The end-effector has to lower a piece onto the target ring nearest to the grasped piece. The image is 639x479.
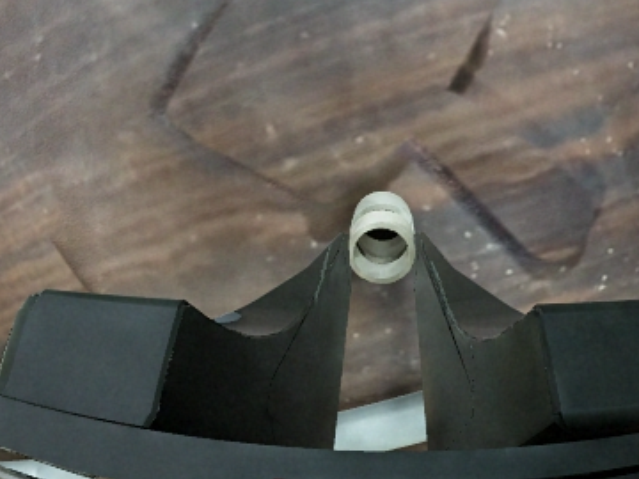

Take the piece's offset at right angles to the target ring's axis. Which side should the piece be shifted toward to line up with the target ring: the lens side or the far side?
the lens side
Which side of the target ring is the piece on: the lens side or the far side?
the far side
